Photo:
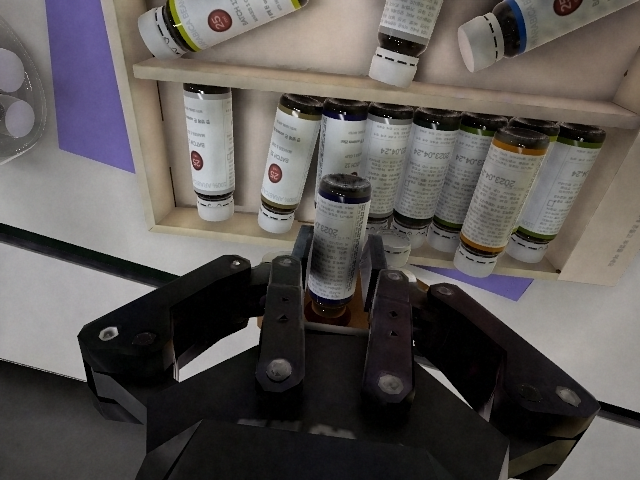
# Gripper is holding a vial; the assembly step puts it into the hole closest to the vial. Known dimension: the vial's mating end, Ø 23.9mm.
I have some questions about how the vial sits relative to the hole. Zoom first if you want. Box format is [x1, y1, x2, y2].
[210, 180, 420, 390]
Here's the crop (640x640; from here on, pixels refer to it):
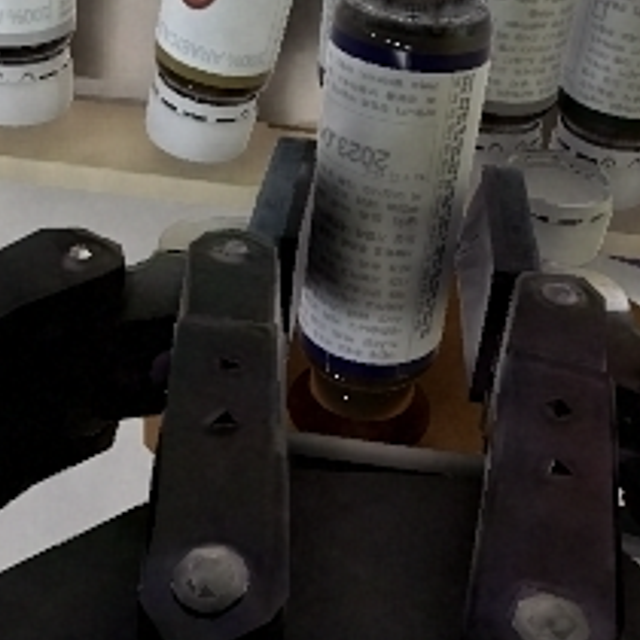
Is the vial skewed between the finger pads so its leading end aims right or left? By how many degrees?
0°
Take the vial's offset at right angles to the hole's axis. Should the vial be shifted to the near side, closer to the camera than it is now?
Yes
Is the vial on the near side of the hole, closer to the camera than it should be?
No
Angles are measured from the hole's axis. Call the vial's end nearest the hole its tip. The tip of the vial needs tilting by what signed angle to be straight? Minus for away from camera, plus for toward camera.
-5°
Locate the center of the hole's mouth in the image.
[359, 405]
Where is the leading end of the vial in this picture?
[361, 386]
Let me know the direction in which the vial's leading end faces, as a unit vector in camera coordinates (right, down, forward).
[-0.10, 0.89, 0.45]
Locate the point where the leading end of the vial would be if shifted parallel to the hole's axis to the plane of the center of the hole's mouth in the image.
[360, 390]
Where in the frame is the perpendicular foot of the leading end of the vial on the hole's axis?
[359, 401]
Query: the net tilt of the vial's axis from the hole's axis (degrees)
5°
